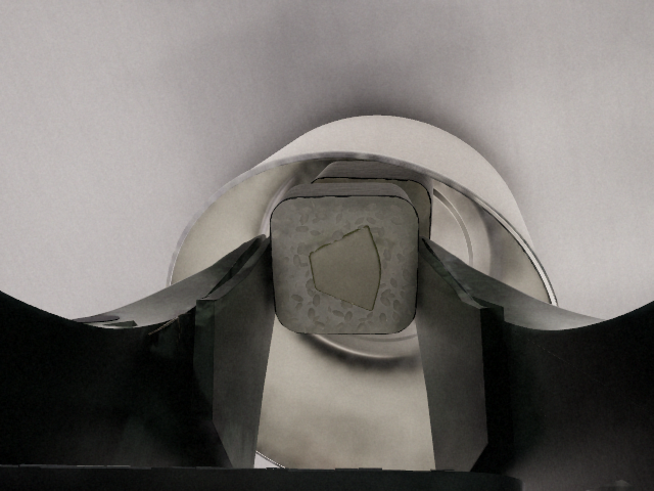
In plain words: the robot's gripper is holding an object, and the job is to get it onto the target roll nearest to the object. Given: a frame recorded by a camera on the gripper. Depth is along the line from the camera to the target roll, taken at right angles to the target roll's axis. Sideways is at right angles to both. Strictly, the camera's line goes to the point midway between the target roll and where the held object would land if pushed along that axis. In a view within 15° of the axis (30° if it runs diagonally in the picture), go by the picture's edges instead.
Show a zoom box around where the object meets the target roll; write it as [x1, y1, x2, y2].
[150, 130, 440, 420]
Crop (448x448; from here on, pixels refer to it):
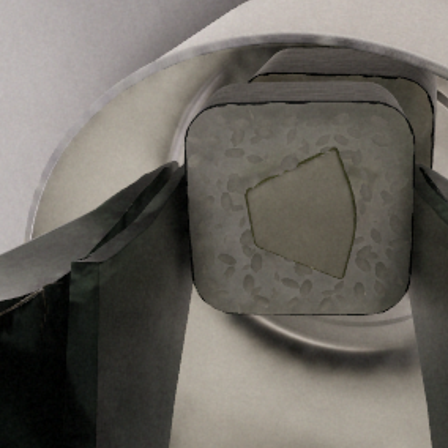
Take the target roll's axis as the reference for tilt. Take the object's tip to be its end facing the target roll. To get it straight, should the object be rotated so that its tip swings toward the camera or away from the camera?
Toward the camera
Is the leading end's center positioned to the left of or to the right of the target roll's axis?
left
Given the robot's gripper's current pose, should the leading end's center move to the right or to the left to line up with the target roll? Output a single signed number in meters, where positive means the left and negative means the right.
-0.005
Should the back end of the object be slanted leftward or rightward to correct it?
It should be slanted leftward.
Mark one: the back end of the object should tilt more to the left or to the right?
left
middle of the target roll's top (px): [331, 169]
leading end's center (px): [301, 177]
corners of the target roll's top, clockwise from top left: [233, 71], [436, 77], [425, 263], [243, 247]
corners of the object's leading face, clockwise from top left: [200, 82], [402, 78], [397, 267], [210, 267]
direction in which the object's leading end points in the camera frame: [0.06, -0.29, 0.96]
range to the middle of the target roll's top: 15.7 cm
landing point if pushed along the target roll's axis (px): [307, 166]
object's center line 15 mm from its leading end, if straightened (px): [286, 207]
